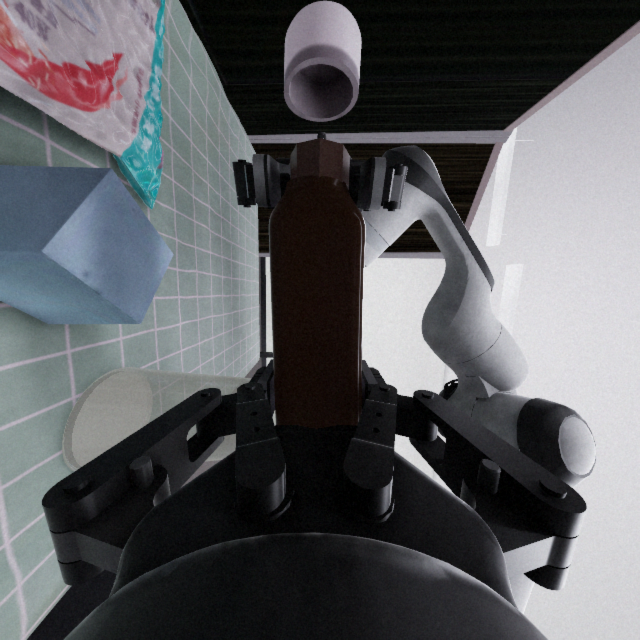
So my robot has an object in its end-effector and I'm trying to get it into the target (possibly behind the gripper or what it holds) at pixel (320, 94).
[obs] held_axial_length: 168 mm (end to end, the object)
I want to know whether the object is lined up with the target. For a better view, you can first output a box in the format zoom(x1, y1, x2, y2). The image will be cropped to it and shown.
zoom(100, 20, 470, 390)
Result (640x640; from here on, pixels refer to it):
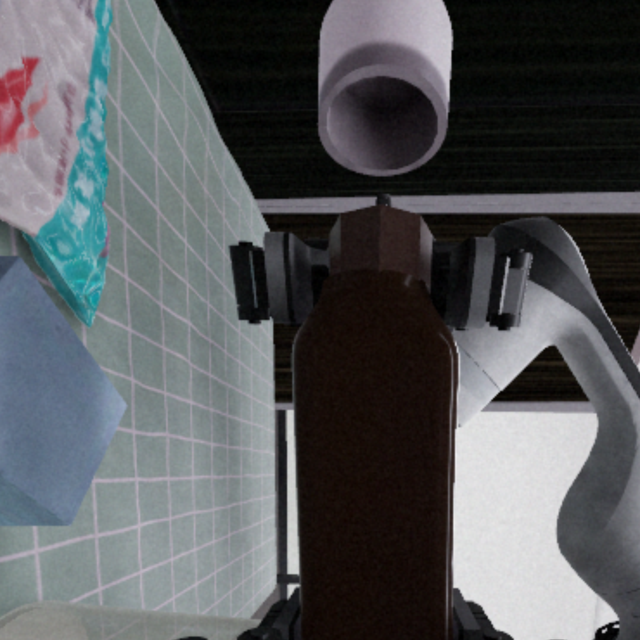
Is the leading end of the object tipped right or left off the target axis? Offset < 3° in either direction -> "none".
none
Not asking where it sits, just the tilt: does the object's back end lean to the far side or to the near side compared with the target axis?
Far side
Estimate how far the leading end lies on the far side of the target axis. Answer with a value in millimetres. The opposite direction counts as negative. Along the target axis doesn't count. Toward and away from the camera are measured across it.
-0.2
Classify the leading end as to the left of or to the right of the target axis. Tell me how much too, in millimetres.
0.2 mm right
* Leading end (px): [380, 234]
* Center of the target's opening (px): [382, 129]
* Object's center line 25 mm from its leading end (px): [379, 324]
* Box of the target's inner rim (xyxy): [326, 76, 438, 169]
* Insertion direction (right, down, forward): [0.02, -0.99, -0.15]
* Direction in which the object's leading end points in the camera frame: [0.01, -0.98, -0.19]
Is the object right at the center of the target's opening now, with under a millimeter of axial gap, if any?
No
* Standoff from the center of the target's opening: 27.8 mm
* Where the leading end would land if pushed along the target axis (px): [382, 128]
